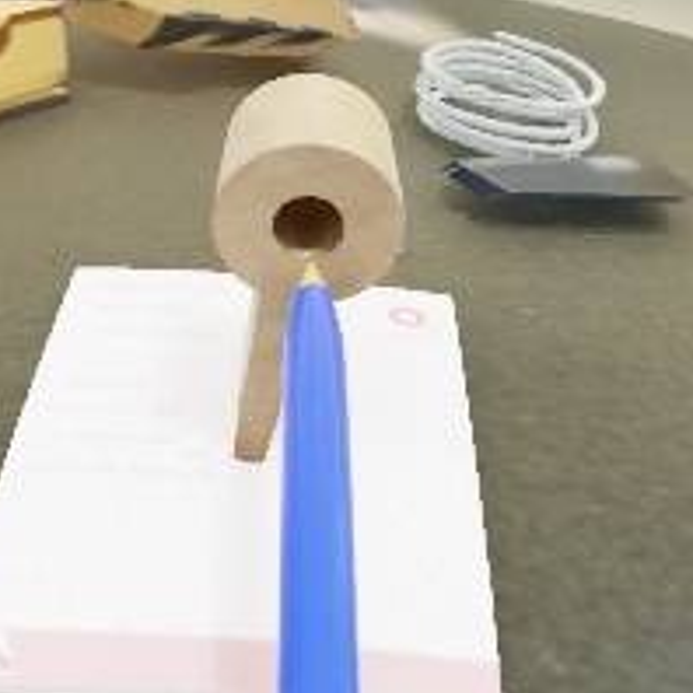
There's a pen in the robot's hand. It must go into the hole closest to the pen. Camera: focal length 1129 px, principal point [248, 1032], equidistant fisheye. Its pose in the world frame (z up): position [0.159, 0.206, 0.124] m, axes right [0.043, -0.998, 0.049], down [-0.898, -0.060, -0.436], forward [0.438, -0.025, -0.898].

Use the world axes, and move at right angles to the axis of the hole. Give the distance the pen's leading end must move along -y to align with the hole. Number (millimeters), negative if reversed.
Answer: -1
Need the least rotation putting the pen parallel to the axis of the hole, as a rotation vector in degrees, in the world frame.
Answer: [0, 6, -1]
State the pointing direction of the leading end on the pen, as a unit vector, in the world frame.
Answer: [0.99, 0.02, 0.11]
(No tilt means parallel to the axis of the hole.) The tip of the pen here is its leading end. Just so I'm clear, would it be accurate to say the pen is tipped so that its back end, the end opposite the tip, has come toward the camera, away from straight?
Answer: No
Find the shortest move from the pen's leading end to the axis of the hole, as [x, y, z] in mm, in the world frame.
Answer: [0.0, 0.9, 6.6]
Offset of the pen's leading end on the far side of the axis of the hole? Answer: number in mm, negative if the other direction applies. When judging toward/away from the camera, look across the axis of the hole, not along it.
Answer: 7
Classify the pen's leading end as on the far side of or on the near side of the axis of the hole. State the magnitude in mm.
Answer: 7 mm to the far side
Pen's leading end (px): [310, 264]
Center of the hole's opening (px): [308, 227]
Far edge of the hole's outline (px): [308, 258]
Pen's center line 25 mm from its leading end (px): [312, 352]
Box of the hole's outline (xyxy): [272, 195, 345, 257]
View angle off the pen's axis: 31.4°
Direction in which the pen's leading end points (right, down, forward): [0.03, -0.94, 0.34]
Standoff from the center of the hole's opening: 0 mm
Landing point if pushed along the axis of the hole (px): [310, 264]
